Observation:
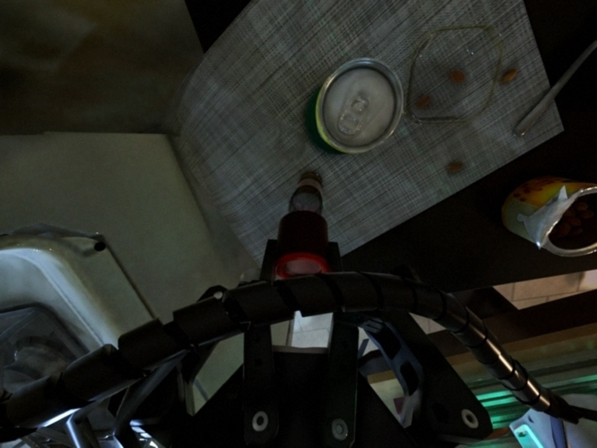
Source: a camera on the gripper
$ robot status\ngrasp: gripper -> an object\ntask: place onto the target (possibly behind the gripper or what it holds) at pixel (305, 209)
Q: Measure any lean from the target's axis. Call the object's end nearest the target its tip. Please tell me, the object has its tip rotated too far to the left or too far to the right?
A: Too far to the left.
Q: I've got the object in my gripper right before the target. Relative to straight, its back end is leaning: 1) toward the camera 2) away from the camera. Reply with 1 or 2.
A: 2
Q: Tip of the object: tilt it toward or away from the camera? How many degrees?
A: Away, 25°
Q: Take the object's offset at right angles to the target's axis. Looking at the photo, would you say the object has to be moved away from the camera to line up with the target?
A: No
